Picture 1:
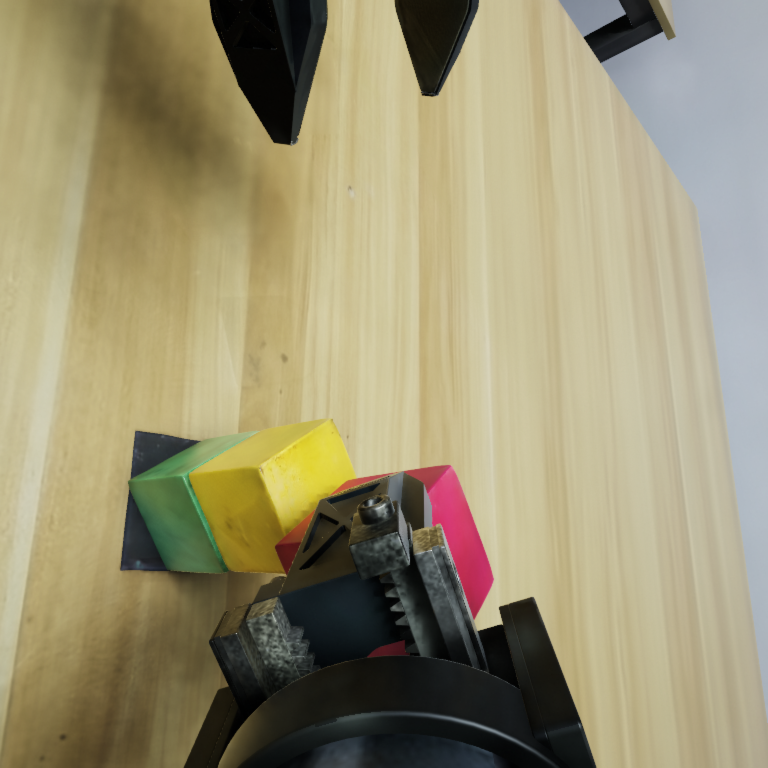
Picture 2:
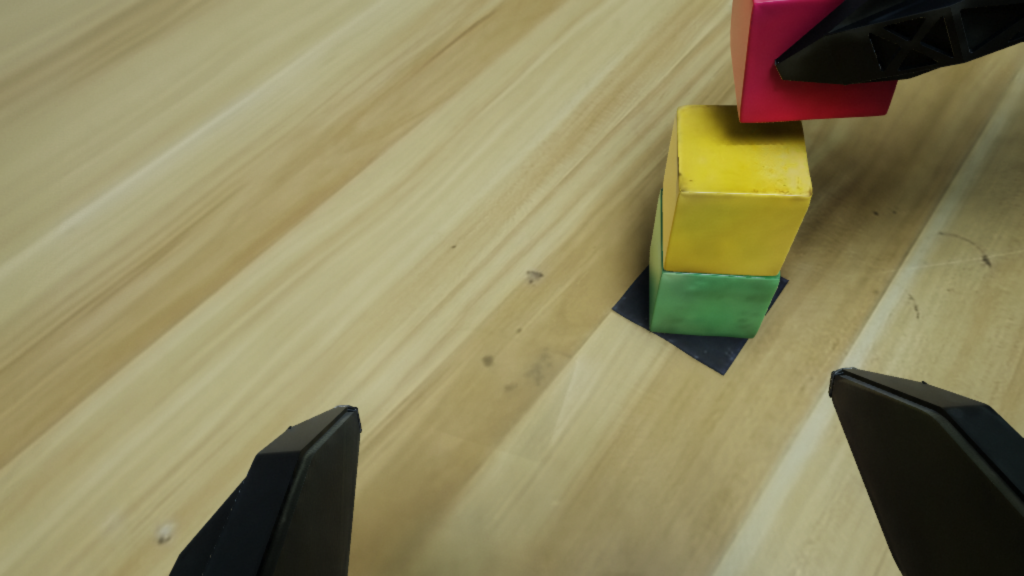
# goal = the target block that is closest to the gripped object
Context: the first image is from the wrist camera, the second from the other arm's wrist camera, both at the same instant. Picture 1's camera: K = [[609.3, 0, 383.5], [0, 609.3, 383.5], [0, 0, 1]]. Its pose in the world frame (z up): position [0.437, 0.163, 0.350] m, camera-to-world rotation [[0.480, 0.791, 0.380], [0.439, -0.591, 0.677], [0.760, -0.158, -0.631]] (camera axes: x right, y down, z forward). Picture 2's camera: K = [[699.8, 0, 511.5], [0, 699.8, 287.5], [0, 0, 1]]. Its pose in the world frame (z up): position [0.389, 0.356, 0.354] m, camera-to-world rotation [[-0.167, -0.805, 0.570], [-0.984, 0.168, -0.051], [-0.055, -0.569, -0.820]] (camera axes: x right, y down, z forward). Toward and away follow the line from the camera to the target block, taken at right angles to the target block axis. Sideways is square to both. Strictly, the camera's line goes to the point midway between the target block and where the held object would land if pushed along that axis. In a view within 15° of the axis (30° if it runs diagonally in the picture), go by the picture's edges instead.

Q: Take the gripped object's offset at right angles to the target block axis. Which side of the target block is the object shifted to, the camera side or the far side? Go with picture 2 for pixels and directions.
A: The far side, 21.2 mm.

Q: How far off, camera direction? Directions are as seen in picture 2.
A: 21.2 mm too far from the camera.
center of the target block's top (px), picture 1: (319, 492)
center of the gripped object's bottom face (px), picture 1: (336, 566)
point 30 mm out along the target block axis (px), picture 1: (388, 487)
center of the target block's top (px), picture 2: (741, 146)
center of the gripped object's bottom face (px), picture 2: (802, 76)
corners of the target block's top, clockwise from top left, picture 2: (674, 102), (799, 105), (817, 197), (679, 192)
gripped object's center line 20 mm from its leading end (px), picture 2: (813, 17)
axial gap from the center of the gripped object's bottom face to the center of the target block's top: 12.9 mm
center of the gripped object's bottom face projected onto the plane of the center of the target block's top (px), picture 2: (790, 110)
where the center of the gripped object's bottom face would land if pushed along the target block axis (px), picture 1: (307, 565)
